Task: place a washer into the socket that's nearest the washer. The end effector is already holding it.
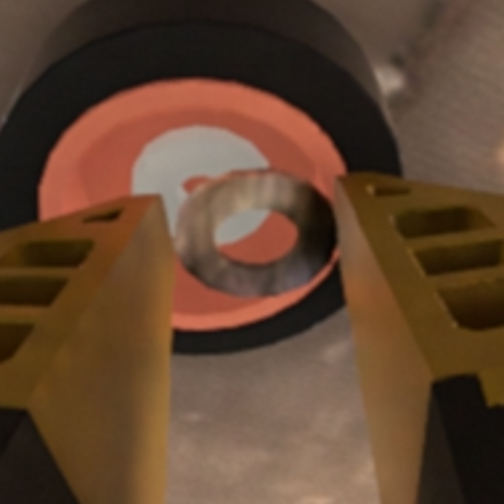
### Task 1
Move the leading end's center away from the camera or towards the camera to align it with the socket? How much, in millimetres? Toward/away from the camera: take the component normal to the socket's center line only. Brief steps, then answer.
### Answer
Leading end at (256, 233), socket at (195, 223)
Gap along the axis ≈ 1.4 mm
Pushed straight in, it lands at (255, 227)
Its miss has a component of 3.3 px away from the camera
Scale that way ≈ 4.56 px/mm
Offset = 3.3 / 4.56 = 0.7 mm
=> Towards, 0.7 mm
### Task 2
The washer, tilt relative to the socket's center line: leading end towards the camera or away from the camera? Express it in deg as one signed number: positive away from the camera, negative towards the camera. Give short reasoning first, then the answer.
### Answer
If it were straight, the washer would be seen about 43° from end-on
It's seen about 40° from end-on
Its rear end leans 43 - 40 = 3° towards the camera, so its leading end points away from the camera
=> 3
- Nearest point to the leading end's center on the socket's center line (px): (195, 229)
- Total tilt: 3°
